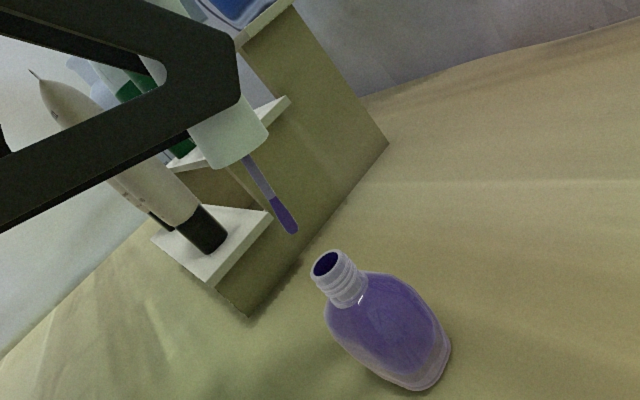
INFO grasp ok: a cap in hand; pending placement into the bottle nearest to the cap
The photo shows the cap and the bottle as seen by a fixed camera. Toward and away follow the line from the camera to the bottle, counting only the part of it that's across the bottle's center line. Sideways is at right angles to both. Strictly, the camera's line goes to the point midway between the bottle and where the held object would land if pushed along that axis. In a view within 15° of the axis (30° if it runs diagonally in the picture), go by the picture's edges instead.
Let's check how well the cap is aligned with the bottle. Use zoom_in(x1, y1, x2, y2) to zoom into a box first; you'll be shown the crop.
zoom_in(200, 130, 390, 320)
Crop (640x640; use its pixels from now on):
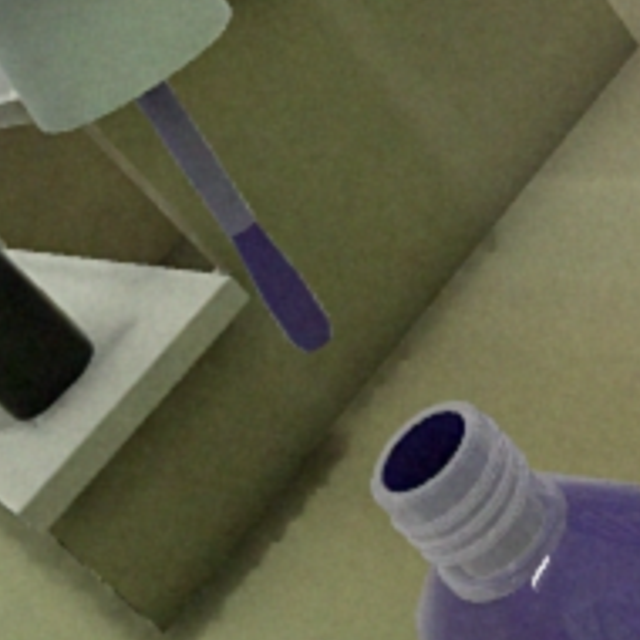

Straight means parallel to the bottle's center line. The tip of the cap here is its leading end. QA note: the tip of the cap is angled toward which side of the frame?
Left

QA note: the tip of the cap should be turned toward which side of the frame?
Right
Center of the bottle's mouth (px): [422, 450]
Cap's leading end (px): [317, 342]
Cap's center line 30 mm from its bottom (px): [120, 45]
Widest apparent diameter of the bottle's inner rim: 102 px
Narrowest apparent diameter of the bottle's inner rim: 52 px
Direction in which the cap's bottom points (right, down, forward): [0.48, 0.79, 0.38]
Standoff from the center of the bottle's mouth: 14 mm
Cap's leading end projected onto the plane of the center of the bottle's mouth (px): [414, 444]
